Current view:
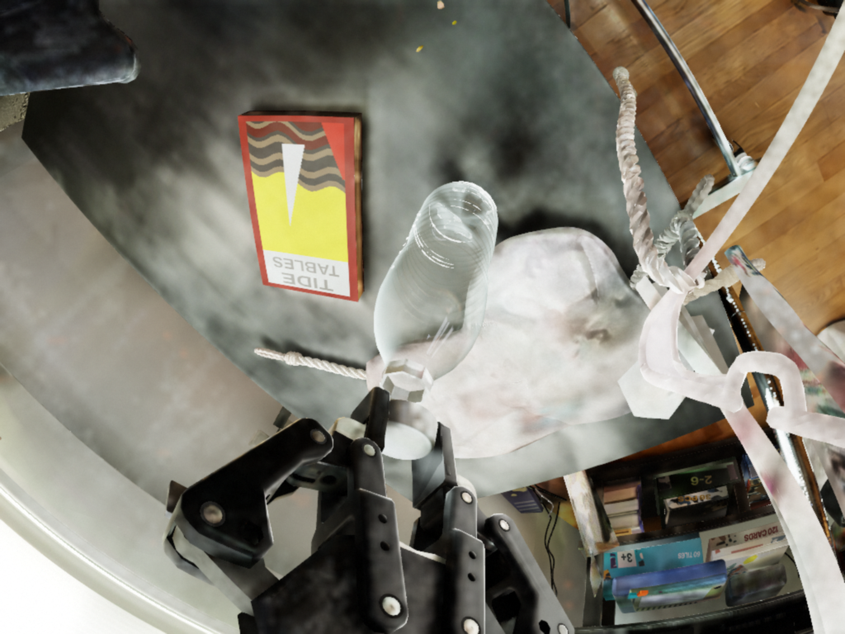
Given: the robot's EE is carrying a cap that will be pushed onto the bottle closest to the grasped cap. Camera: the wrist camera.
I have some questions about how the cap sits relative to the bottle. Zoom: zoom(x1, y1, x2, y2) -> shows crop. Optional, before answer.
zoom(320, 320, 470, 470)
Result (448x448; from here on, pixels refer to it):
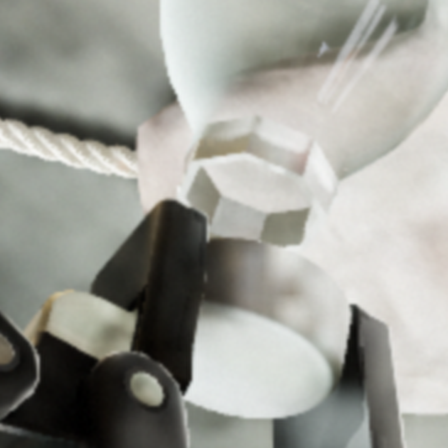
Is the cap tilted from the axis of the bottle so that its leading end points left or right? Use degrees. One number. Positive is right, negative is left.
-4
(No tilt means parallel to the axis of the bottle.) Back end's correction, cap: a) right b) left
b
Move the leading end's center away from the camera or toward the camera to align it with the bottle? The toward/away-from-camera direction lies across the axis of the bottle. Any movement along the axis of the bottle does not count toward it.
Away
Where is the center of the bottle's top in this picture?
(250, 207)
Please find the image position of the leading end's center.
(251, 300)
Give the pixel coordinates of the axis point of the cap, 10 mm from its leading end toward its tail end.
(238, 356)
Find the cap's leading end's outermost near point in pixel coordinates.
(271, 242)
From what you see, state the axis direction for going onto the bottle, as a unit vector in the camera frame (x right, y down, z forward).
[0.22, -0.61, 0.76]
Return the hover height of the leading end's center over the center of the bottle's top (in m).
0.0189
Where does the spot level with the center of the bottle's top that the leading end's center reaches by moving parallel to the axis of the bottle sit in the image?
(281, 207)
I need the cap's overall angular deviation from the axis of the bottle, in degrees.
4
